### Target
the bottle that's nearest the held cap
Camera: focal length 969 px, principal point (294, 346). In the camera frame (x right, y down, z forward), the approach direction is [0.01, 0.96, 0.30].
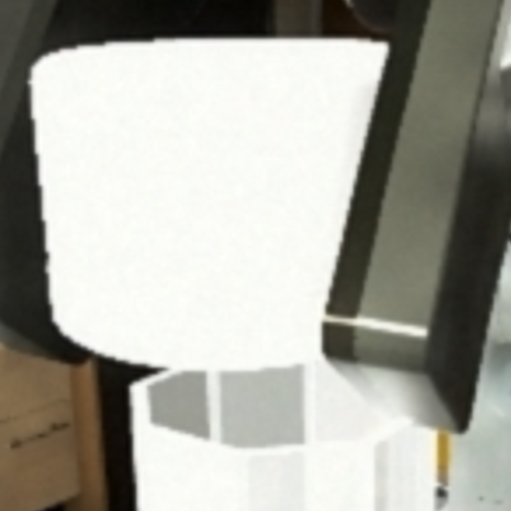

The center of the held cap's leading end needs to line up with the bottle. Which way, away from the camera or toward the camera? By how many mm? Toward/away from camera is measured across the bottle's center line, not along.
6.5 mm toward

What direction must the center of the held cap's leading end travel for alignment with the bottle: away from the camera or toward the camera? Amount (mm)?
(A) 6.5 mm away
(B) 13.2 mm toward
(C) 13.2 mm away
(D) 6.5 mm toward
D

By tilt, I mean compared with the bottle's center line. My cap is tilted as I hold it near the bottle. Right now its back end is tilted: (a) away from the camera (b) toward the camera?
b

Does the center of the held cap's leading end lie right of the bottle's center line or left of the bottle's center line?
Left

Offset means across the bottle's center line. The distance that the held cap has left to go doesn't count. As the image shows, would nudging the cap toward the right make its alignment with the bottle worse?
No
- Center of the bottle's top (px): (278, 393)
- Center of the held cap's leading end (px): (236, 305)
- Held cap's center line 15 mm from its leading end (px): (227, 137)
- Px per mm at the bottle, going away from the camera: 4.1

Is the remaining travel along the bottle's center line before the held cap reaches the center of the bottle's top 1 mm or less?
No
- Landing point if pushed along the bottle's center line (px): (238, 370)
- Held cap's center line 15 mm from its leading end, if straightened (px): (231, 134)
